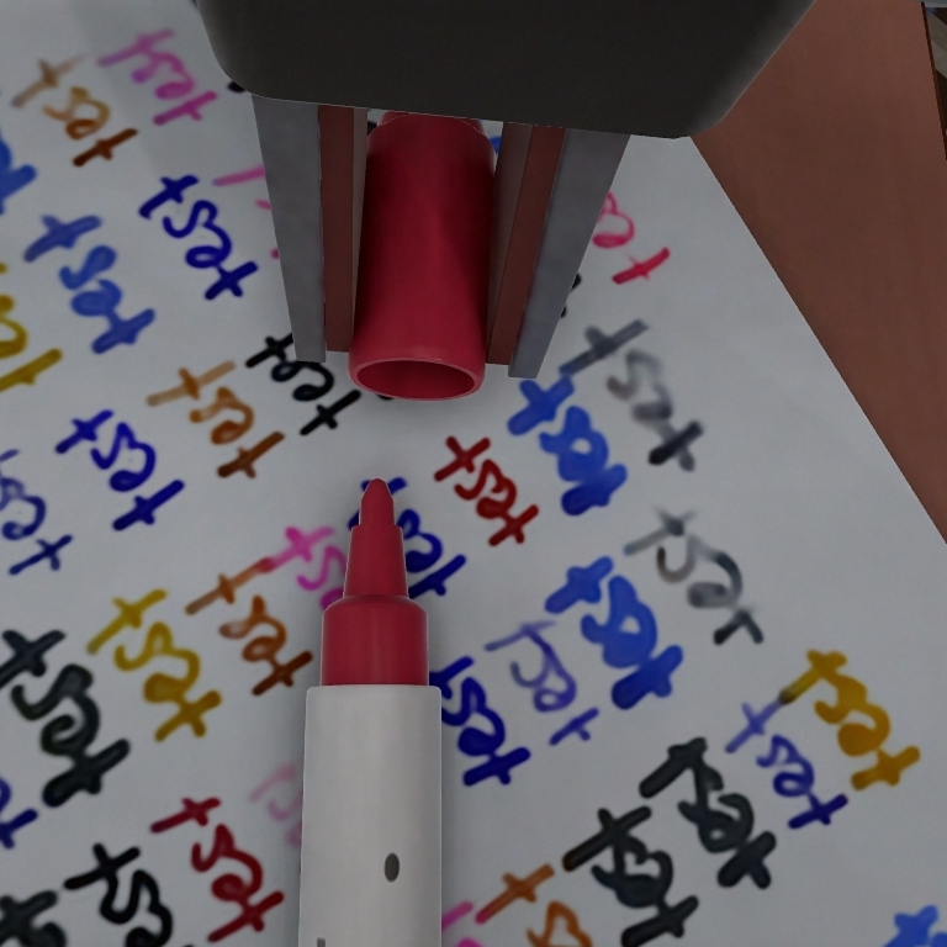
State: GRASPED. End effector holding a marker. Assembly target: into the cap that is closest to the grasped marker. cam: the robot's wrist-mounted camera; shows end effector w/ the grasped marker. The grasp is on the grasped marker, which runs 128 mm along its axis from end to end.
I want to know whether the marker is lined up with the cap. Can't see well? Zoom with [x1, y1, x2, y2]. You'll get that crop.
[160, 250, 610, 700]
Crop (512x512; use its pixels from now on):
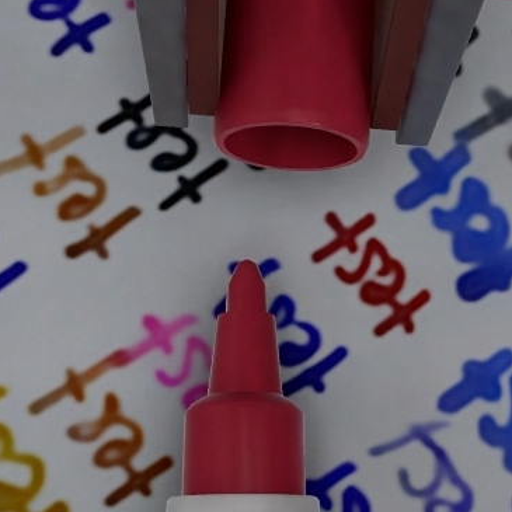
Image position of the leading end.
[247, 257]
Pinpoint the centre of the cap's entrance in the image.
[290, 148]
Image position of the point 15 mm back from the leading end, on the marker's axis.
[245, 388]
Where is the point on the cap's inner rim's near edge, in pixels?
[293, 125]
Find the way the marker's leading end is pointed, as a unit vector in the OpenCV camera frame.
[-0.01, -0.97, 0.24]
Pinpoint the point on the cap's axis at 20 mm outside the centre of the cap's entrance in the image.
[278, 337]
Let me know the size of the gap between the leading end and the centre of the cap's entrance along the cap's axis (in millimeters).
8.7
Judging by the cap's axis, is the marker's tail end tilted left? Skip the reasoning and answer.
no
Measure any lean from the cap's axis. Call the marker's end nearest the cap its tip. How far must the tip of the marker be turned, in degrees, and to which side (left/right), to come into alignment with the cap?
3 degrees, right
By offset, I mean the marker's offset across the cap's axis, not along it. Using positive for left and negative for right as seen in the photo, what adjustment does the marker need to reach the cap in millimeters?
-3.9 mm
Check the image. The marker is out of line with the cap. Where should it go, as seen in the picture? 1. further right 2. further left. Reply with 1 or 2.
1
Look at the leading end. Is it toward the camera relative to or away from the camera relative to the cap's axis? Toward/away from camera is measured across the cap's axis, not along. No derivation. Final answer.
away
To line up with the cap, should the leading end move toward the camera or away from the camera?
toward
